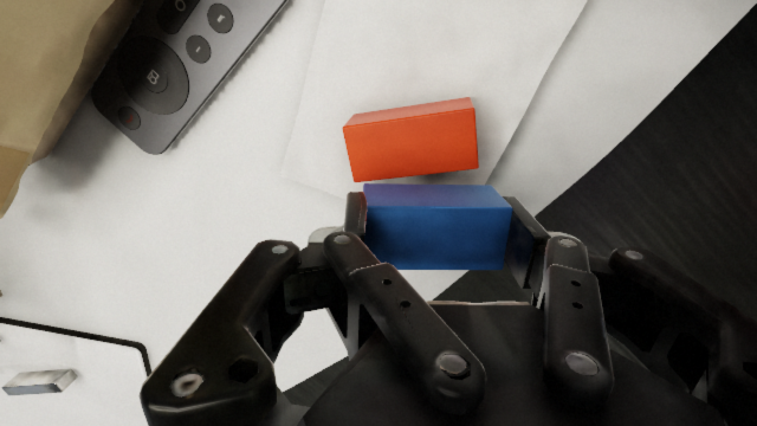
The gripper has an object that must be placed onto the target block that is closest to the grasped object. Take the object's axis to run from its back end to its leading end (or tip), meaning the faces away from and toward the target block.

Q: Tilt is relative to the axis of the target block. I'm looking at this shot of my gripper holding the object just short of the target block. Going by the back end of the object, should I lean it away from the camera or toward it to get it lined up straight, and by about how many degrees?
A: Away from the camera, 5.2°
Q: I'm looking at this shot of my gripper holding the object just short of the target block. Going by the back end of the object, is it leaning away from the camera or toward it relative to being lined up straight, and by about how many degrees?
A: Toward the camera, 5.2°
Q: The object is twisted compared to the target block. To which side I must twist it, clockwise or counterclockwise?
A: Counterclockwise
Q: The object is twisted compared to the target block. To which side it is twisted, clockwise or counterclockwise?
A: Clockwise
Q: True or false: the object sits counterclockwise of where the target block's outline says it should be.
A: False.
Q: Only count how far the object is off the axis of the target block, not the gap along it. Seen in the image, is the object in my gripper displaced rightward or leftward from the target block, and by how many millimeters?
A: Rightward, 10 mm
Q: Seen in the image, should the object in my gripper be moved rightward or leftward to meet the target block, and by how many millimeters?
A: Leftward, 10 mm
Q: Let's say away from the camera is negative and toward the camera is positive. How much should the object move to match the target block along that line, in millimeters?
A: +28 mm
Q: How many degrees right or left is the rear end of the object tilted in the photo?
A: 9.0° right.
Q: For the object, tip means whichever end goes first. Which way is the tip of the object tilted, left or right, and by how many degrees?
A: Left, 9.0 degrees
